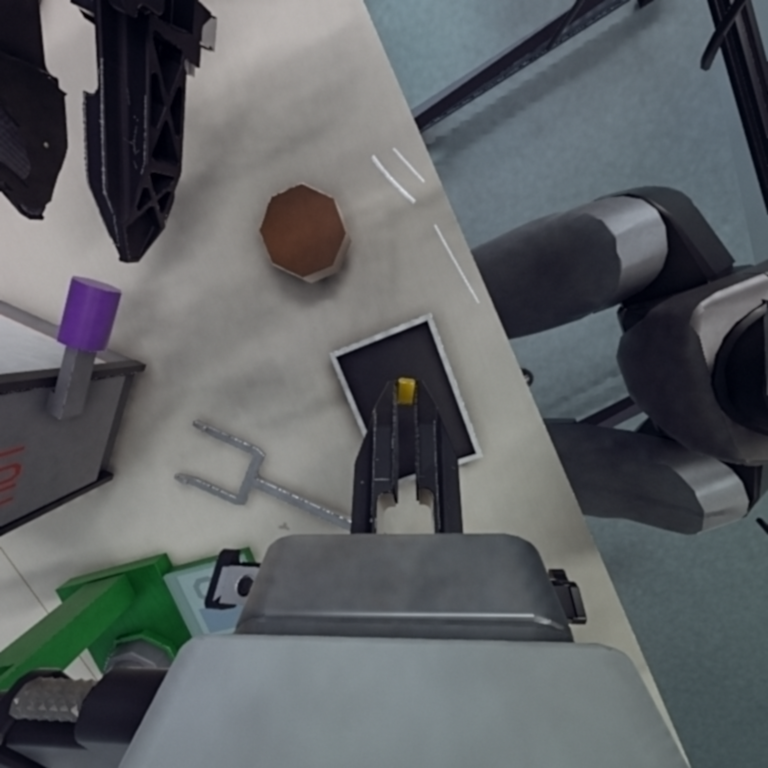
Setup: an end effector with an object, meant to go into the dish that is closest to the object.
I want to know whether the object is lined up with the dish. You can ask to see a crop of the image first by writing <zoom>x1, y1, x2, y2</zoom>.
<zoom>190, 130, 550, 490</zoom>
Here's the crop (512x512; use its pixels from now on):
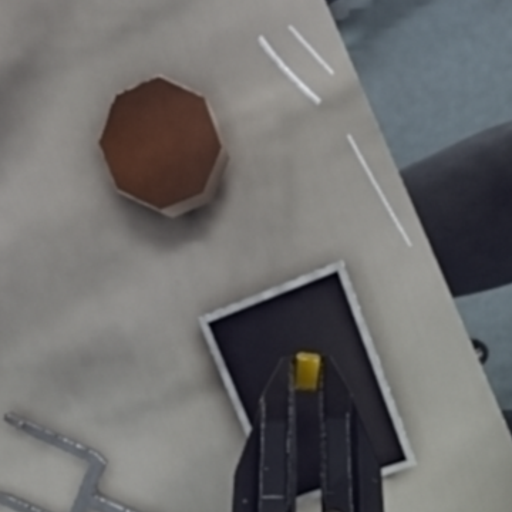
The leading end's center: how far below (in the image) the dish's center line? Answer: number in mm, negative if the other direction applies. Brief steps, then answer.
Leading end at [307, 369], dish at [308, 392]
Gap along the axis ≈ 32.1 mm
Pushed straight in, it lands at [306, 354]
Its miss has a component of 37.8 px up in the image
Scale that way ≈ 2.34 px/mm
Offset = 37.8 / 2.34 = 16.2 mm
So: -16.2
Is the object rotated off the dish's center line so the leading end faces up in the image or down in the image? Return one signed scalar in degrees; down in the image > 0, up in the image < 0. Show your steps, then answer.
Leading end at [307, 369]
10 mm back along its center line: [306, 375]
If it were straight, that would be at [307, 374]
The difference has a component of 0.6 px down in the image
At about 3.05 px/mm, that's 0.6 / 3.05 = 0.2 mm
Its rear end leans asin(0.2 / 10) = 1° that way, so its leading end points up in the image
So: -1
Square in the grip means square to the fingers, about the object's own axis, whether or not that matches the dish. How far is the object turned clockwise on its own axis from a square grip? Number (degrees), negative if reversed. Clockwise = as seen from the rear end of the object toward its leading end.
9
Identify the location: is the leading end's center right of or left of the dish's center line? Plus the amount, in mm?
Left, 0.8 mm
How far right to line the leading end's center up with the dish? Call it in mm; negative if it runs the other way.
0.8
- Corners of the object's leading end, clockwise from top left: [297, 352], [320, 354], [316, 385], [293, 383]
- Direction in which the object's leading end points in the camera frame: [0.08, -0.19, 0.98]
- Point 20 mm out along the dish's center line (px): [308, 405]
